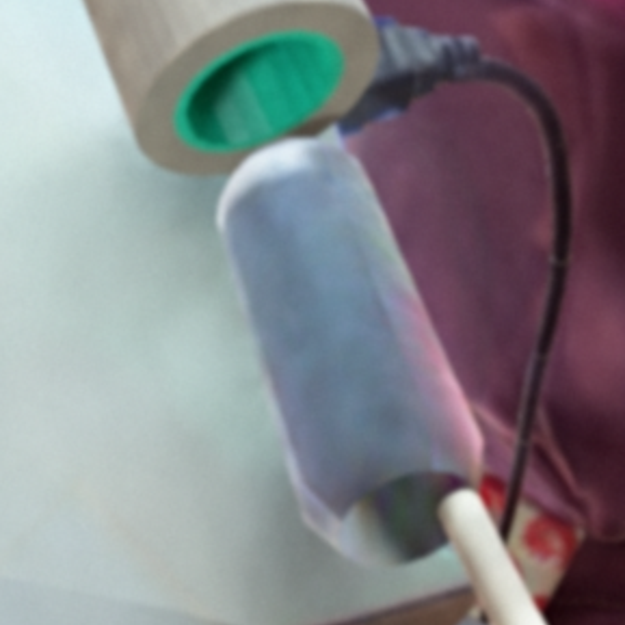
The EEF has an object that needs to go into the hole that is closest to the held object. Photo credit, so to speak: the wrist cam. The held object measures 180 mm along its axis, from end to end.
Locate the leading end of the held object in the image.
[287, 186]
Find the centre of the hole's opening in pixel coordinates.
[260, 93]
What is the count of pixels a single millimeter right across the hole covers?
6.9
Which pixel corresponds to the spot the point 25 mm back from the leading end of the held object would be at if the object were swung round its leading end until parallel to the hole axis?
[355, 328]
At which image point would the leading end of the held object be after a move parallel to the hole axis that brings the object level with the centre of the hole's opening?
[253, 115]
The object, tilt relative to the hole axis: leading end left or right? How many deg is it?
2° right
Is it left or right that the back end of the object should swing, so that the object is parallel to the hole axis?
right
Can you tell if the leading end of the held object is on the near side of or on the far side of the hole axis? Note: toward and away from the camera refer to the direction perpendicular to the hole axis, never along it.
far side
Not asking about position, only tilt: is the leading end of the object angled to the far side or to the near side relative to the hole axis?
far side
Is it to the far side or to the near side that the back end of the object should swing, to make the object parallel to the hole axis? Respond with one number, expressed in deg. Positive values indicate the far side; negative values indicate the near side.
22
